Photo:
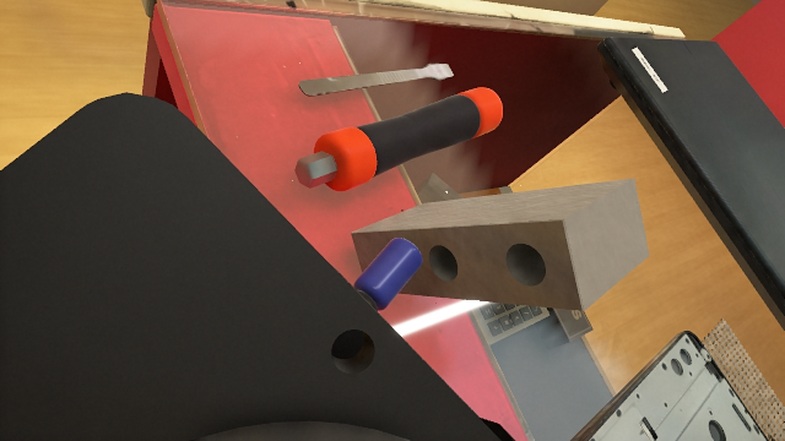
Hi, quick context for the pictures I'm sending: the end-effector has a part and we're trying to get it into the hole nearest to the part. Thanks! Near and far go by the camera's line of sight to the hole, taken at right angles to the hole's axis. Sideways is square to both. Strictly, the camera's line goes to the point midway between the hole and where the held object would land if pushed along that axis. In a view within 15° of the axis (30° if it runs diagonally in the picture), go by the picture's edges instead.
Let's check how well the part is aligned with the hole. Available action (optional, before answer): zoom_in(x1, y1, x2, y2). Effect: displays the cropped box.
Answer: zoom_in(350, 150, 540, 340)
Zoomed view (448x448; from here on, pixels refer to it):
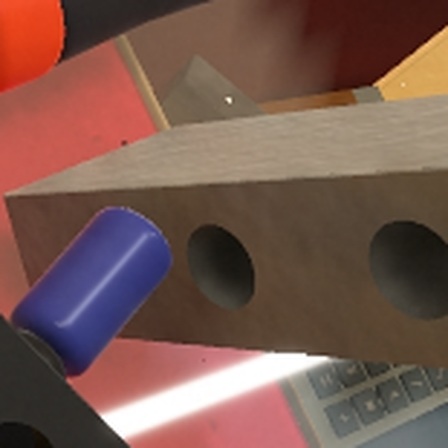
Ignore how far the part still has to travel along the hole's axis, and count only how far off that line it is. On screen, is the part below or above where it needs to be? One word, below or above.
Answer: above
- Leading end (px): (138, 235)
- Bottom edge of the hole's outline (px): (240, 307)
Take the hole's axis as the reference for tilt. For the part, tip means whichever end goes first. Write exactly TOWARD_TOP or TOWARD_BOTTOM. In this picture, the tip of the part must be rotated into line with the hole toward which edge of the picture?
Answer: TOWARD_BOTTOM
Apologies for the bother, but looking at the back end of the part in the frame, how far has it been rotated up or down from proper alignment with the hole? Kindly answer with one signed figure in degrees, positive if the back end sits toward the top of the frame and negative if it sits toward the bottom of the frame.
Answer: -21°
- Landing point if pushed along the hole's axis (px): (213, 200)
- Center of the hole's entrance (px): (220, 267)
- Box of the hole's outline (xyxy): [186, 224, 255, 309]
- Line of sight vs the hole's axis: 48 degrees
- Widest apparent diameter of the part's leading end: 90 px
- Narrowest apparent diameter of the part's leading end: 45 px
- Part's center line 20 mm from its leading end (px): (57, 331)
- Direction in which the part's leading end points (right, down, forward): [0.57, -0.63, 0.52]
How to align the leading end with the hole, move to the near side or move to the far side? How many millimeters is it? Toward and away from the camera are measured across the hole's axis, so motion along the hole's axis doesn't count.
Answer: Far side, 6 mm
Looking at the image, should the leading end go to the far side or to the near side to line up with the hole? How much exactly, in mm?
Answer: Far side, 6 mm
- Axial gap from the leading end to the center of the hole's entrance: 16 mm
